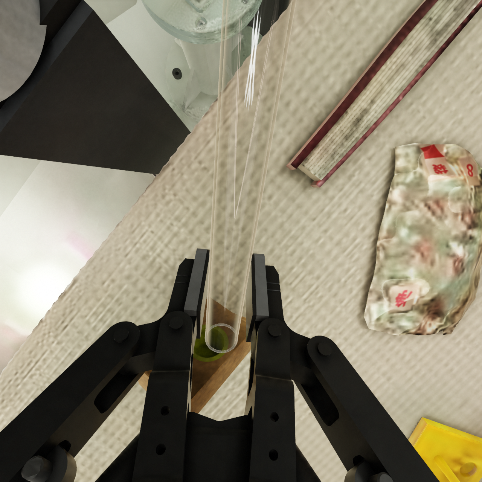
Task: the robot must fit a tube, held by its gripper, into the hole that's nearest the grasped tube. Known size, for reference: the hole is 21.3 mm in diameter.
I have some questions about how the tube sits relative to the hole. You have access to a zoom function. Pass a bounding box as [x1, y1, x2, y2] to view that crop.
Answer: [140, 220, 310, 390]
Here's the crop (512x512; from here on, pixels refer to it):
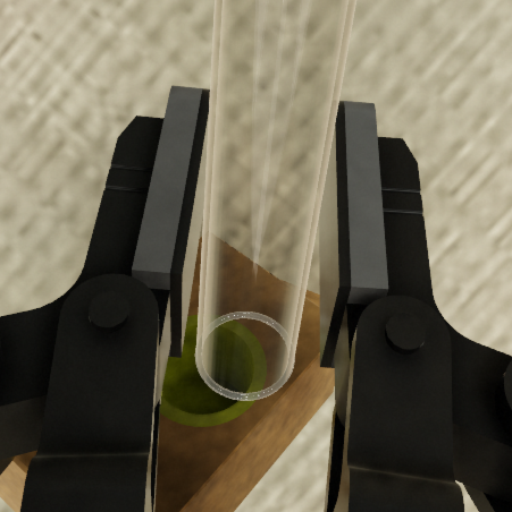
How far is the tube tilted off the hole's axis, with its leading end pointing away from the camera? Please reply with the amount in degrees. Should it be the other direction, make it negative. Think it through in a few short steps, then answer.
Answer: If it were straight, the tube would be seen about 33° from end-on
It's seen about 33° from end-on
Its rear end leans 33 - 33 = 0°
Final answer: 0
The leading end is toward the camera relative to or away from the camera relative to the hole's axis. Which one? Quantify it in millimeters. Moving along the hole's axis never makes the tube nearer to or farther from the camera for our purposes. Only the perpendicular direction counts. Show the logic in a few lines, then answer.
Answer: Leading end at (245, 356), hole at (204, 367)
Gap along the axis ≈ 8.2 mm
Pushed straight in, it lands at (243, 378)
Its miss has a component of 9.9 px toward the camera
Scale that way ≈ 4.27 px/mm
Offset = 9.9 / 4.27 = 2.3 mm
Final answer: 2.3 mm toward
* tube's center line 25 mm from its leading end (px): (253, 278)
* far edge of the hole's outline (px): (207, 324)
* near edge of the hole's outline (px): (200, 414)
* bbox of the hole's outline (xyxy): [153, 324, 254, 414]
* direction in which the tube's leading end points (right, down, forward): [-0.11, 0.79, 0.61]
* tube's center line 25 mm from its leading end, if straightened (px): (251, 279)
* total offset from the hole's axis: 8.7 mm
